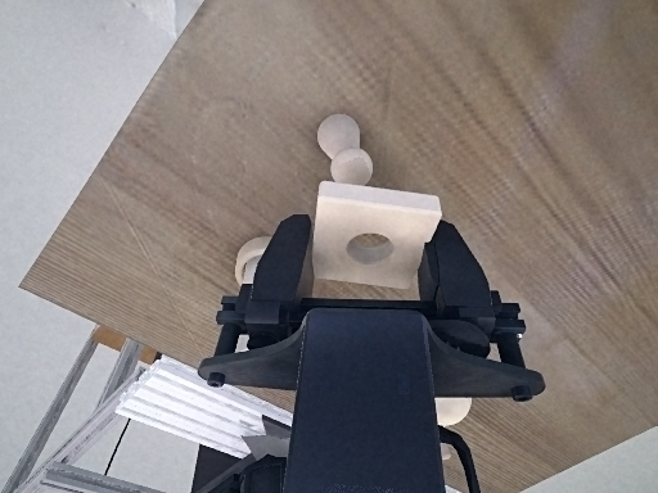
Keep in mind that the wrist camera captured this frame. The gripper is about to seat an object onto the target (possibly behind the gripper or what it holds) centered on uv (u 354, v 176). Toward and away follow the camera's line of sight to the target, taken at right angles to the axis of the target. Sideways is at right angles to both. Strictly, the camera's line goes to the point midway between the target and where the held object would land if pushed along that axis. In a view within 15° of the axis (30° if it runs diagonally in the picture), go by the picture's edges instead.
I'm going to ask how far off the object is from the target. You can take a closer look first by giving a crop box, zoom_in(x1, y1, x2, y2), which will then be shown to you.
zoom_in(270, 130, 450, 310)
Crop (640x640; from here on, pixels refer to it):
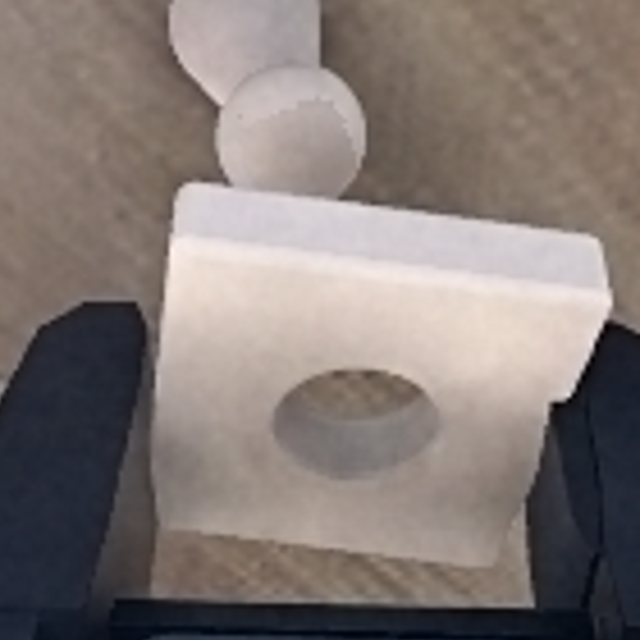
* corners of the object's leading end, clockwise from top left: (179, 173), (606, 227), (489, 505), (148, 465)

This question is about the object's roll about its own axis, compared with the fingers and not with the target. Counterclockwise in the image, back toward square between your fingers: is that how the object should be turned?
Yes

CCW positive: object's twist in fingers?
-9.3°
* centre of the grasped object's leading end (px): (352, 359)

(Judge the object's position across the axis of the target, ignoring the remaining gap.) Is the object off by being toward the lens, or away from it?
Away from the lens, 9 mm.
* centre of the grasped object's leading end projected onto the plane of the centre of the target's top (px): (306, 234)

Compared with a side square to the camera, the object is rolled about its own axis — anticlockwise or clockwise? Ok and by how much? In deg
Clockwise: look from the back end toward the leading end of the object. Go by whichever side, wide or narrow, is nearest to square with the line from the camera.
clockwise, 10.3°
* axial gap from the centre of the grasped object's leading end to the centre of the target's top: 32 mm
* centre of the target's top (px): (302, 167)

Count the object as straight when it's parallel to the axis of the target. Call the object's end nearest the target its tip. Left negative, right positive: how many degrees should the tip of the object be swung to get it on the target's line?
-14.4°

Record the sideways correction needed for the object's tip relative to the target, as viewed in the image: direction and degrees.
Left, 14.4°

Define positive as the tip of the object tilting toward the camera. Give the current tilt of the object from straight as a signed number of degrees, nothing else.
10.5
